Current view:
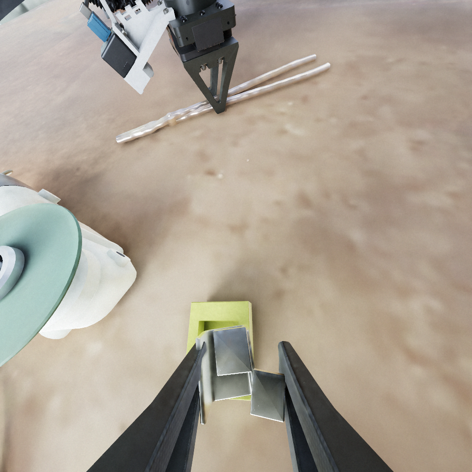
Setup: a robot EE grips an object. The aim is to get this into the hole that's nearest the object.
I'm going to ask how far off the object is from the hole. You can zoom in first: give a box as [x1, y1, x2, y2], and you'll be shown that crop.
[140, 322, 290, 472]
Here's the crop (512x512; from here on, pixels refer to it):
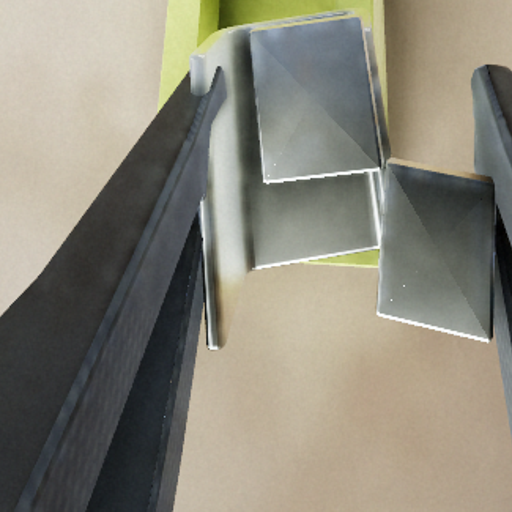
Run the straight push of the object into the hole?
Not yet. Swing the object's back end 7° left and 6° up in the image, pivoting on its leading end. Turn it 8° clockwise, as seen from its back end. Shift the object 10 mm left and 2 mm up in the image. Then push it straight in.
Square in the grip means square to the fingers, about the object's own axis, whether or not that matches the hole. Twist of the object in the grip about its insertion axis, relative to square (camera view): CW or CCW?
CCW
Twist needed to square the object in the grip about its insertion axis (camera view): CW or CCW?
CW
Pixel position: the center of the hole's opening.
[263, 94]
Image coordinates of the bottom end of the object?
[304, 127]
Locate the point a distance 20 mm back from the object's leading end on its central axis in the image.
[293, 185]
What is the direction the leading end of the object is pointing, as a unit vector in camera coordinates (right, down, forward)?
[0.03, 0.32, 0.95]
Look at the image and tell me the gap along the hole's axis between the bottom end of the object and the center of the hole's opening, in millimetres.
13 mm
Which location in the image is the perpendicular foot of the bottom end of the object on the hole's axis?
[243, 110]
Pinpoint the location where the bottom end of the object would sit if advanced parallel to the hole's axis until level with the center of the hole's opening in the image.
[317, 109]
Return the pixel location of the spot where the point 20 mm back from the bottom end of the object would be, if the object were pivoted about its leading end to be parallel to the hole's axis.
[275, 165]
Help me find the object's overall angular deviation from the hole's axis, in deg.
9°
